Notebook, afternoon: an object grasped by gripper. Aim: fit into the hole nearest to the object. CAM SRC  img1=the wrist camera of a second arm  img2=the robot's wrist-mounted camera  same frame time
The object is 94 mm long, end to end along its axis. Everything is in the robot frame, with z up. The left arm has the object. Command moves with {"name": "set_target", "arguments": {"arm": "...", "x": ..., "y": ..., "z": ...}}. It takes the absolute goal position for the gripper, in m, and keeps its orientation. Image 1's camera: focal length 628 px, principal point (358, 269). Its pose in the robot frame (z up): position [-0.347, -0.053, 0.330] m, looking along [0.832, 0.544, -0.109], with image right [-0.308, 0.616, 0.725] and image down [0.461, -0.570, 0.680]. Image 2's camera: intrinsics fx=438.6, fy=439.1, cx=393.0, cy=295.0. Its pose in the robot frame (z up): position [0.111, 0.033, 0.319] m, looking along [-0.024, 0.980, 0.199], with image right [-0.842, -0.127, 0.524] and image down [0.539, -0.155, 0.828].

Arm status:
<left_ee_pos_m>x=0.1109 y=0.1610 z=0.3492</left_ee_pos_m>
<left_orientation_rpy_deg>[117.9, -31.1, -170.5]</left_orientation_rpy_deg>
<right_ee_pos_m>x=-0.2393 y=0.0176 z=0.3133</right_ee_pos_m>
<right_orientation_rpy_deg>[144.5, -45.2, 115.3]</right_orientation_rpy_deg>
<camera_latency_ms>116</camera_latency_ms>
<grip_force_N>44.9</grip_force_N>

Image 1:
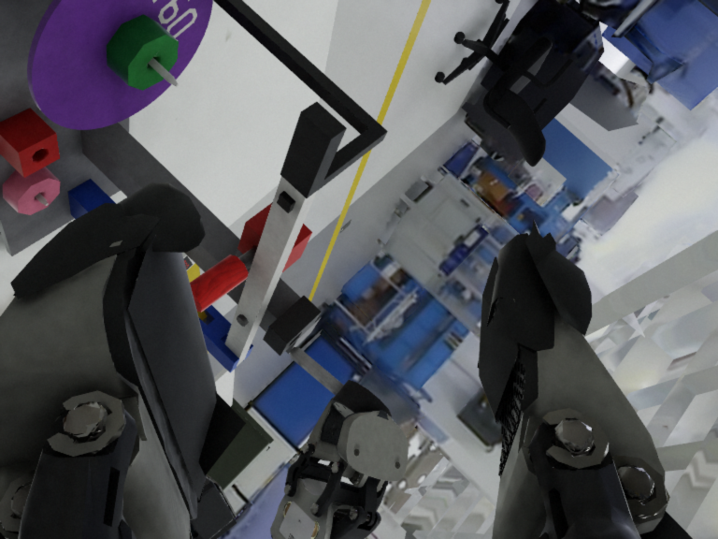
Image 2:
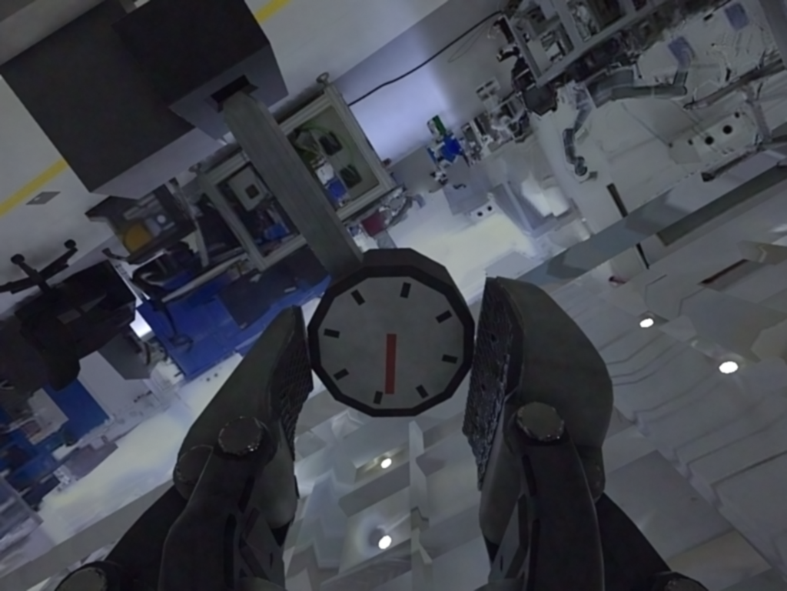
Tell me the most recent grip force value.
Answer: 44.9 N

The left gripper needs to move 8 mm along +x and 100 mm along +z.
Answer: {"name": "set_target", "arguments": {"arm": "left", "x": 0.1189, "y": 0.1610, "z": 0.4492}}
